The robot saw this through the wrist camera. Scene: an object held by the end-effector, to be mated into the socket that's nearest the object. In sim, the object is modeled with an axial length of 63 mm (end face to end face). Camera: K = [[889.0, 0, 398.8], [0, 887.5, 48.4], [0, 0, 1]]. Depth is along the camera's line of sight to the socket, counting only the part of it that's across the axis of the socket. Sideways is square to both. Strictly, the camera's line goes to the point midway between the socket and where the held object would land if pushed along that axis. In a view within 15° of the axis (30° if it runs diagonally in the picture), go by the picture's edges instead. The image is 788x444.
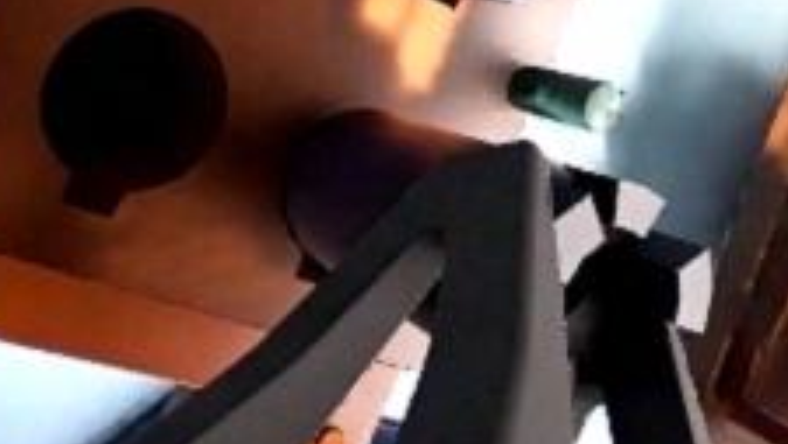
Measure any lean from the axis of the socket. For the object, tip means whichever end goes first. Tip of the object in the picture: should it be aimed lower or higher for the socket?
higher
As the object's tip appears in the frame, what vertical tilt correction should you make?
Tip tilted up
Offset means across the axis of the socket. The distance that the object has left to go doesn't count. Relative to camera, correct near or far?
Far
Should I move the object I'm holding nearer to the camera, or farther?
I should move it farther.
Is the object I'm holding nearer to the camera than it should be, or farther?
It's nearer than it should be.
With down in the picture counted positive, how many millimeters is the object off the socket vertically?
-2.1 mm
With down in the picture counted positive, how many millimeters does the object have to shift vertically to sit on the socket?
2.1 mm
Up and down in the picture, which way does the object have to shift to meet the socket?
Down
